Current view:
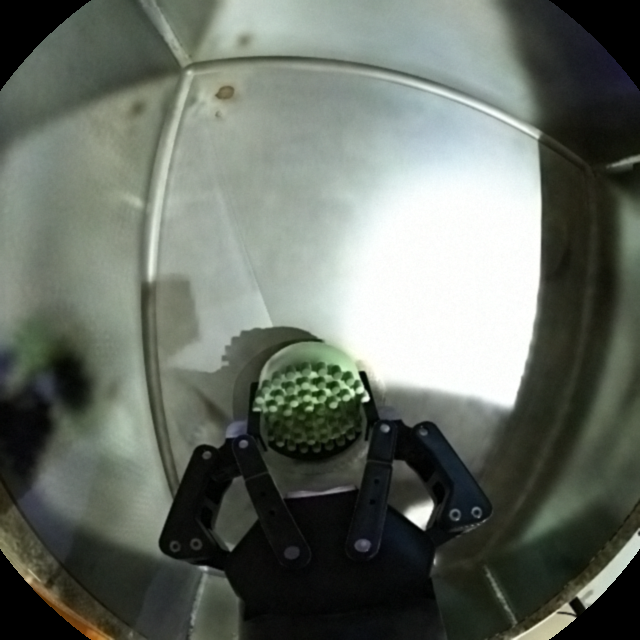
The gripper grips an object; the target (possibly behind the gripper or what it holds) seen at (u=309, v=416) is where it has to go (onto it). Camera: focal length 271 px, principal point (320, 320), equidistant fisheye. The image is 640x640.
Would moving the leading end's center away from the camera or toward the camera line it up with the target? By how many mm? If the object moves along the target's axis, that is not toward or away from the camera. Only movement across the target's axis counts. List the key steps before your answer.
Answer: Leading end at (309, 381), target at (309, 416)
Gap along the axis ≈ 11.3 mm
Pushed straight on, it lands at (309, 375)
Its miss has a component of 41.7 px toward the camera
Scale that way ≈ 1.28 px/mm
Offset = 41.7 / 1.28 = 32.6 mm
Final answer: 32.6 mm away

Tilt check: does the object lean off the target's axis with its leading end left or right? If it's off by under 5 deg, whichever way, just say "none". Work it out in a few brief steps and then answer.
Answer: Leading end at (309, 381)
30 mm back along its center line: (311, 414)
If it were straight, that would be at (309, 403)
The difference has a component of 1.9 px right
At about 1.87 px/mm, that's 1.9 / 1.87 = 1.0 mm
Its tail end leans asin(1.0 / 30) = 2° that way, so its leading end points left
Final answer: none

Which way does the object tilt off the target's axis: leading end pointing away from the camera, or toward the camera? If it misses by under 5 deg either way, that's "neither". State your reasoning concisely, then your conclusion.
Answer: Leading end at (309, 381)
30 mm back along its center line: (311, 414)
If it were straight, that would be at (309, 403)
The difference has a component of 11.8 px away from the camera
At about 1.61 px/mm, that's 11.8 / 1.61 = 7.3 mm
Its tail end leans asin(7.3 / 30) = 14° that way, so its leading end points toward the camera
Final answer: toward
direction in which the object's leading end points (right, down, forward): [-0.07, -0.41, 0.91]
